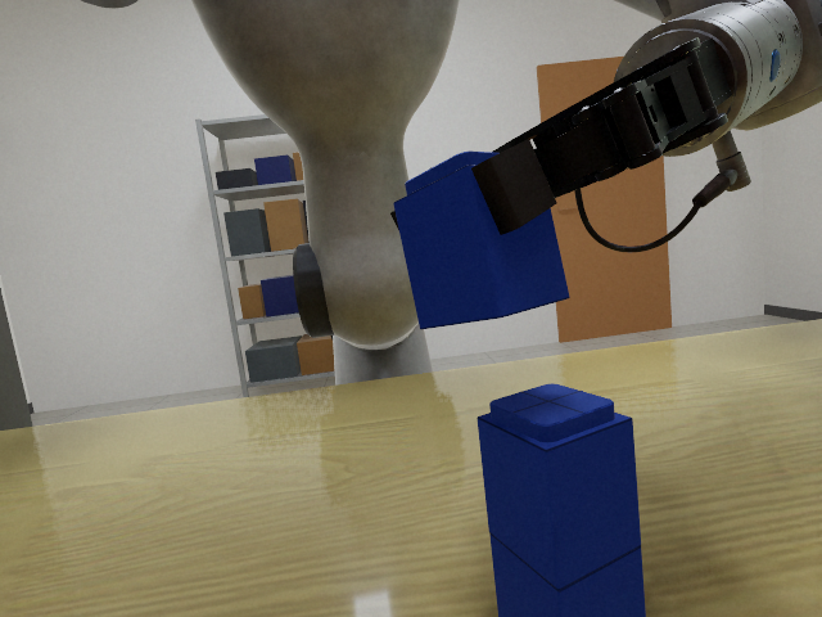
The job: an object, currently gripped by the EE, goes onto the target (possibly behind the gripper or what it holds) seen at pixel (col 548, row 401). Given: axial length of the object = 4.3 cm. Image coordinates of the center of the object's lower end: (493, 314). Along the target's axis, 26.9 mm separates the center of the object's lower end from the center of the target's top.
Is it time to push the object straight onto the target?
Not yet. Tilt the object's top 7° right and 6° toward the camera, pivoting on its lower end. Turn it 15° clockwise, as seen from its top. Shift the object 13.3 mm right. Then slide it straight on.
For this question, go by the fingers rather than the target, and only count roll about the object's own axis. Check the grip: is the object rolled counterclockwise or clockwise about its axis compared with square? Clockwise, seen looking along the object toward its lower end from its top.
counterclockwise
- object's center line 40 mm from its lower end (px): (465, 179)
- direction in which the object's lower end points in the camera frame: [0.21, 0.98, 0.01]
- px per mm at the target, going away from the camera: 1.2
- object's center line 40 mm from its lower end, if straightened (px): (479, 173)
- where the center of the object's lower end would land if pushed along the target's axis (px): (502, 402)
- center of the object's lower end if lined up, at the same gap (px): (541, 310)
